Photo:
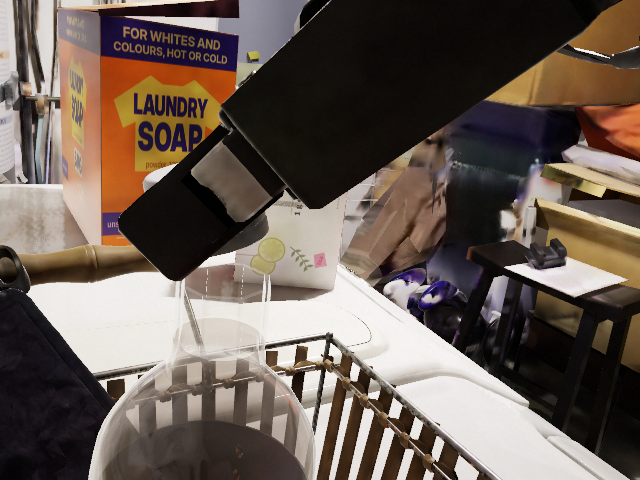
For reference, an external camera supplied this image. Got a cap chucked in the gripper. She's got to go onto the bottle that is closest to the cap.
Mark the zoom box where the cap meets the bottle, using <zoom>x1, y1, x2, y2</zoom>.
<zoom>120, 160, 320, 360</zoom>
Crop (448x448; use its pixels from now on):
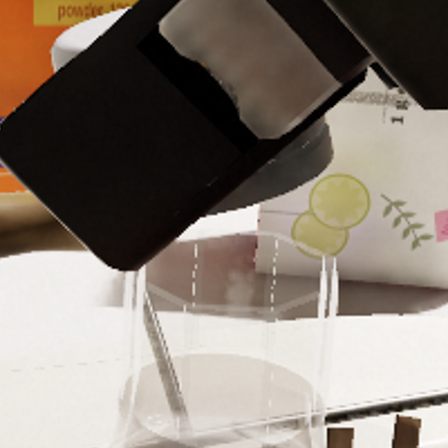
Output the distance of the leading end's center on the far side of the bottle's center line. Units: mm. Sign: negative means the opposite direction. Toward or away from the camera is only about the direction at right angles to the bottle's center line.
+11.9
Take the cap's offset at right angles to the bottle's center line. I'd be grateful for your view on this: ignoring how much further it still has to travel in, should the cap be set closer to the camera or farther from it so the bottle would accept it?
closer
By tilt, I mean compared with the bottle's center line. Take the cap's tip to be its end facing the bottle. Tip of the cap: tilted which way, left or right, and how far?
15° to the right
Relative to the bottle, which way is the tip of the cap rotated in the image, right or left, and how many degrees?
Right, 15 degrees
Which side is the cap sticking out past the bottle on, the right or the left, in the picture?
left
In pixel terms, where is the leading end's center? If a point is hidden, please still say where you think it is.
(210, 175)
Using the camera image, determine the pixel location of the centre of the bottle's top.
(233, 266)
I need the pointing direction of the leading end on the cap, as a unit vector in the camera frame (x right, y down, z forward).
[0.13, 0.93, 0.35]
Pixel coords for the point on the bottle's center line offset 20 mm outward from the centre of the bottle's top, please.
(245, 108)
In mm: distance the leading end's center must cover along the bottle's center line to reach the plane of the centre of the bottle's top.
7.4 mm
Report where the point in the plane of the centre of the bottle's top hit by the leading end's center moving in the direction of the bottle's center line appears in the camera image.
(206, 229)
